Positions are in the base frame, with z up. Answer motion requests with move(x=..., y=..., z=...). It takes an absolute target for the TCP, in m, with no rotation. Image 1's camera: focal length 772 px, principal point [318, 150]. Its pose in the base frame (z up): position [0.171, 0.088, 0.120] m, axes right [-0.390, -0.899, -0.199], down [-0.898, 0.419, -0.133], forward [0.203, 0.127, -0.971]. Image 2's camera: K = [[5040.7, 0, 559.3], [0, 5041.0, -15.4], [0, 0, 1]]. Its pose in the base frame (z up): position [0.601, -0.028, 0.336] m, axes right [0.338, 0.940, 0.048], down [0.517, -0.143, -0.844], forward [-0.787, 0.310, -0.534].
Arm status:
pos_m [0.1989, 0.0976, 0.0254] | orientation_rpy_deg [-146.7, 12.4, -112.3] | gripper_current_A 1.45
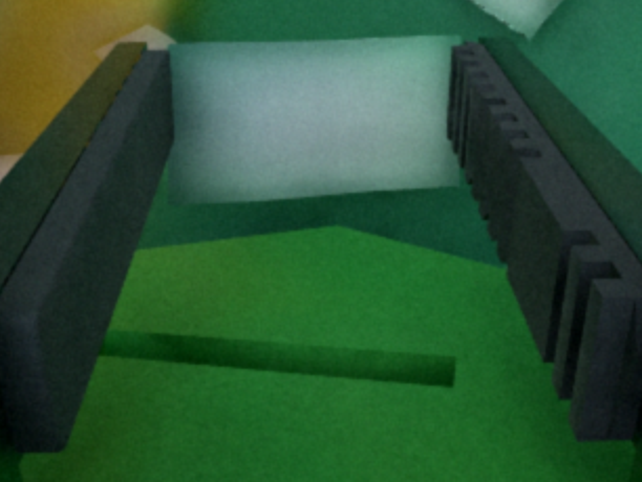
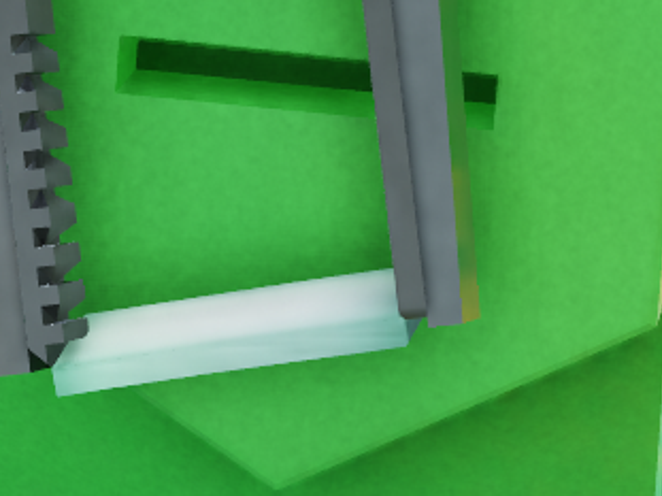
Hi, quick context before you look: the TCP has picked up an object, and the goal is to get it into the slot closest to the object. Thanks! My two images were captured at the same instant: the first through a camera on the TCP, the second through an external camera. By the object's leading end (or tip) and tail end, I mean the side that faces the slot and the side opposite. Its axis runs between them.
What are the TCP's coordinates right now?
[0.1989, 0.0976, 0.0254]

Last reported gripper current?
1.45 A
